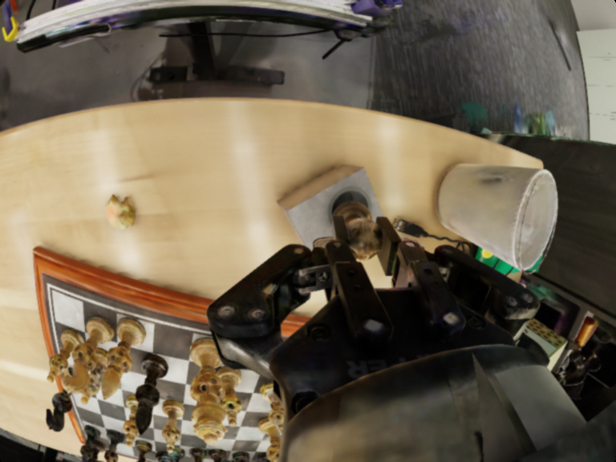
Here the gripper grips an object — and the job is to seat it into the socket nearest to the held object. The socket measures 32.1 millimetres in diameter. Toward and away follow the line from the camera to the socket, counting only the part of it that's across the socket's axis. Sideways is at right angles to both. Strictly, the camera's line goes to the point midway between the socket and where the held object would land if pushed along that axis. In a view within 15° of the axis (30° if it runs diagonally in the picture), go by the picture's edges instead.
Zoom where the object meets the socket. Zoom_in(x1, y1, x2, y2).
zoom_in(290, 150, 450, 310)
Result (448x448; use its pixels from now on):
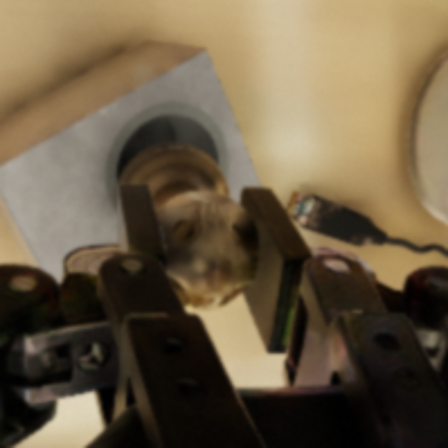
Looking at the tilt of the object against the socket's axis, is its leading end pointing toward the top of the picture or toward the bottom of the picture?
Up
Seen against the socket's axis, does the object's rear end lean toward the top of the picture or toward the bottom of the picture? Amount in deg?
Down, 8°
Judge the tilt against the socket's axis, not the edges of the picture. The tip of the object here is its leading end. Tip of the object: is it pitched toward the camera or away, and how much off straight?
Away, 15°
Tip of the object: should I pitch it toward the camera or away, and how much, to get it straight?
Toward, 15°
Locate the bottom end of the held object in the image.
(171, 199)
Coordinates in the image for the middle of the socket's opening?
(169, 170)
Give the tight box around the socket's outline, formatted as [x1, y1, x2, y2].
[117, 114, 218, 225]
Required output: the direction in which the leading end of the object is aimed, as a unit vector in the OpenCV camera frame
[0.01, -0.29, 0.96]
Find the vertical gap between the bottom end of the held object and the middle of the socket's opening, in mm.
8.6 mm
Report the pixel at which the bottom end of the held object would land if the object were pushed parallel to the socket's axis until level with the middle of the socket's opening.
(158, 191)
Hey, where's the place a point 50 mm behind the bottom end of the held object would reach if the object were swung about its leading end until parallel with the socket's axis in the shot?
(268, 257)
